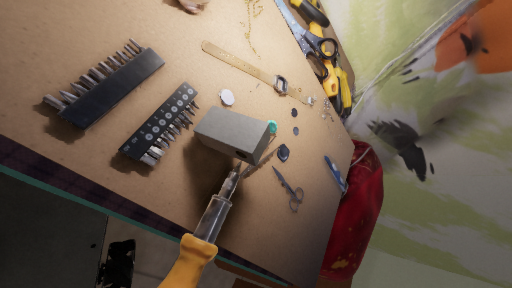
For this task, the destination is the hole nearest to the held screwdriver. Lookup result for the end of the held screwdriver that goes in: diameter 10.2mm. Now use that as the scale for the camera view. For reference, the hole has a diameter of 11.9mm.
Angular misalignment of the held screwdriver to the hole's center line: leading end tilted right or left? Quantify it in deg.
3° left
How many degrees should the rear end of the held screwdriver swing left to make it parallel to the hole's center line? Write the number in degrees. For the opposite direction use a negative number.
+3
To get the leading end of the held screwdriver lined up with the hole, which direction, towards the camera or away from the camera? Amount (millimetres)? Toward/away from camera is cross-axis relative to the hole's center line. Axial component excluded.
Hard to tell from this view: probably between 9 mm towards and 3 mm away. I'd look again from closer, or from another side.
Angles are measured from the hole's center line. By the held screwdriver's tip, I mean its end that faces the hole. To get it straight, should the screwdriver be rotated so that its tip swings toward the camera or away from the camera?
Toward the camera
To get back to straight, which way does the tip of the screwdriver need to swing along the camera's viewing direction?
Toward the camera
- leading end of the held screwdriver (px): (241, 161)
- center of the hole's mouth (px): (241, 154)
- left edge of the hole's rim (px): (235, 151)
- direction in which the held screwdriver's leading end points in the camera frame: [0.37, -0.79, 0.50]
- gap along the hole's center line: 3 mm
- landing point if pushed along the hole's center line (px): (243, 158)
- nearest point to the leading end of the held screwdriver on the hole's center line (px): (239, 157)
